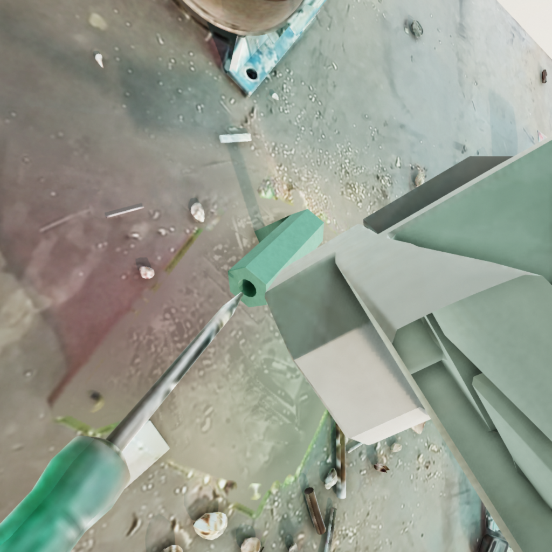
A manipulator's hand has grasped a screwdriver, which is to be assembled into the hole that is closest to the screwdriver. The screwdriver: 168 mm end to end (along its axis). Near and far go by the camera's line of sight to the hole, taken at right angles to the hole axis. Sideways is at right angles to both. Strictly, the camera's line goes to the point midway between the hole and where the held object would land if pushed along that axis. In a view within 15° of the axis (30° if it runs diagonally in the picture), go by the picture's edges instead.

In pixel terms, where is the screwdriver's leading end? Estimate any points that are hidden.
[241, 293]
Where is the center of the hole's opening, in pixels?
[247, 288]
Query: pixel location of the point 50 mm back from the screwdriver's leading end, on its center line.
[177, 369]
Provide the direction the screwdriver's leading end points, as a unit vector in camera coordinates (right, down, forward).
[0.33, -0.45, 0.83]
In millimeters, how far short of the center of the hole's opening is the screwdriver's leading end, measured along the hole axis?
4.0 mm
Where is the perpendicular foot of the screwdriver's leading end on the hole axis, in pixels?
[242, 293]
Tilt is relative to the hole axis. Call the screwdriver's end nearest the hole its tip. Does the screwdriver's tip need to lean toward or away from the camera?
It needs to lean toward the camera.
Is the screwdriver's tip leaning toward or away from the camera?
It's leaning away from the camera.
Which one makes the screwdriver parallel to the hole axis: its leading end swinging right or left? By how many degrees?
right, 3°
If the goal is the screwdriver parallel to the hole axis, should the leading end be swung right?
yes
